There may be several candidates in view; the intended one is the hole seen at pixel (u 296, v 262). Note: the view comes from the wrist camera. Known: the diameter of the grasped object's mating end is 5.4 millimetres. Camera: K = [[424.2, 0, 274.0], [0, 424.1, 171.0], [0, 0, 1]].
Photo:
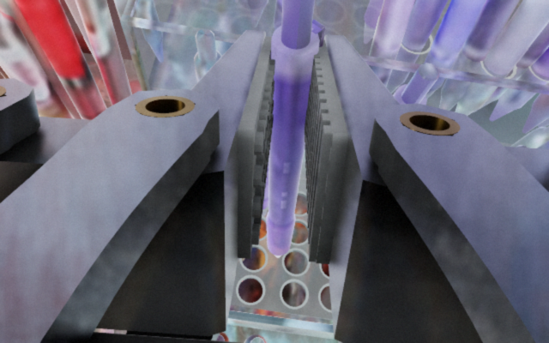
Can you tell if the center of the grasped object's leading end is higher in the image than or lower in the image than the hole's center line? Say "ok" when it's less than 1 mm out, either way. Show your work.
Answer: Leading end at [277, 256], hole at [296, 262]
Gap along the axis ≈ 4.3 mm
Pushed straight in, it lands at [276, 258]
Its miss has a component of 3.2 px up in the image
Scale that way ≈ 2.07 px/mm
Offset = 3.2 / 2.07 = 1.5 mm
Answer: higher

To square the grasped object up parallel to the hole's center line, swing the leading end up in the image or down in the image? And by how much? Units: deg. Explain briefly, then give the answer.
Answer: Leading end at [277, 256]
50 mm back along its center line: [281, 211]
If it were straight, that would be at [292, 227]
The difference has a component of 16.3 px up in the image
At about 2.61 px/mm, that's 16.3 / 2.61 = 6.2 mm
Its upper end leans asin(6.2 / 50) = 7° that way, so its leading end points down in the image
Answer: 7 deg up

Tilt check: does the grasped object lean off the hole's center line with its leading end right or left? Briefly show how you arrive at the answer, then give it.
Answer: Leading end at [277, 256]
50 mm back along its center line: [281, 211]
If it were straight, that would be at [292, 227]
The difference has a component of 10.3 px left
At about 2.69 px/mm, that's 10.3 / 2.69 = 3.8 mm
Its upper end leans asin(3.8 / 50) = 4° that way, so its leading end points right
Answer: right
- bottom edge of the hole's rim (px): [296, 274]
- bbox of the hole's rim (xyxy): [284, 250, 307, 274]
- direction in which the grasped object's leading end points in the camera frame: [-0.02, 0.51, 0.86]
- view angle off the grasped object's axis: 19 deg
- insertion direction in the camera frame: [-0.10, 0.39, 0.91]
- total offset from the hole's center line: 9.4 mm
